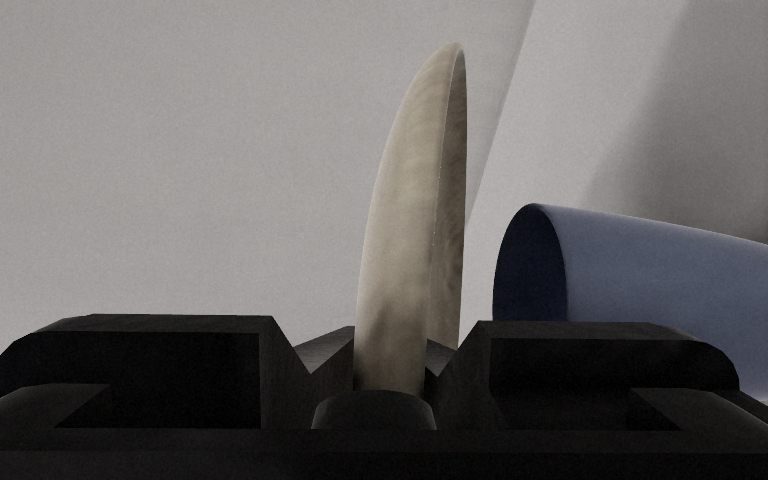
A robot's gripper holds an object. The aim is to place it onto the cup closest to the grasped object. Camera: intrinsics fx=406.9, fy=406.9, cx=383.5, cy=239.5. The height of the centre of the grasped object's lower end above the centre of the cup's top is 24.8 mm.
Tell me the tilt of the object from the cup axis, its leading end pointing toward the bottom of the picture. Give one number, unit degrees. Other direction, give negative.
+1
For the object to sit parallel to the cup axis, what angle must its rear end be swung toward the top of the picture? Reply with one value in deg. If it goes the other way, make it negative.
-1
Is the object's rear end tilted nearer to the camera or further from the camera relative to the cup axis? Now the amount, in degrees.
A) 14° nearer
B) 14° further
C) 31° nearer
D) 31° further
B
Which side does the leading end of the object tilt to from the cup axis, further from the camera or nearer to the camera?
nearer
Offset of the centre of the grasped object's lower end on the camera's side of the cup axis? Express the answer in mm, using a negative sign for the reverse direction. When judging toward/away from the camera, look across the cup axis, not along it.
-9
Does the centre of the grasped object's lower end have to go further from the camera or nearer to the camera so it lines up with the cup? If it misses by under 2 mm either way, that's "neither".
nearer
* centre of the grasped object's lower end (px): (453, 304)
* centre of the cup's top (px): (521, 301)
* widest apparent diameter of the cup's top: 207 px
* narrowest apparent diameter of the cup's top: 77 px
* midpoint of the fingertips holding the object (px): (373, 344)
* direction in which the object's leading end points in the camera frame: [0.97, 0.05, -0.22]
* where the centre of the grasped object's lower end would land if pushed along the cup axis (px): (513, 309)
